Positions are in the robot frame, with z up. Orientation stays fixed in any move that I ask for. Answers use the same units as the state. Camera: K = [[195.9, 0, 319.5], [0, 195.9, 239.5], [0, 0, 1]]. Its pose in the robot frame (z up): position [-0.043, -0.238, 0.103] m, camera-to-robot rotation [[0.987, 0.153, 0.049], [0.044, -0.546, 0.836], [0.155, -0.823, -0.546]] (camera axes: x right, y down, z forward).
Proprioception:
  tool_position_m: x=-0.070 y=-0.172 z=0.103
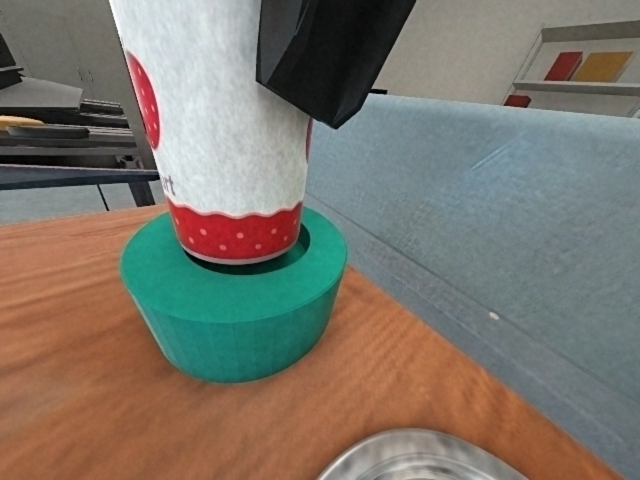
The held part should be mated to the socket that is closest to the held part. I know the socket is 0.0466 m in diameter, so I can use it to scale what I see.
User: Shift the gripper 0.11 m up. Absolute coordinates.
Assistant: x=-0.070 y=-0.172 z=0.213
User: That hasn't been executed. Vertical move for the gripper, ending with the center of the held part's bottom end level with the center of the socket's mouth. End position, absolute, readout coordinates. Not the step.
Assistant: x=-0.070 y=-0.172 z=0.103
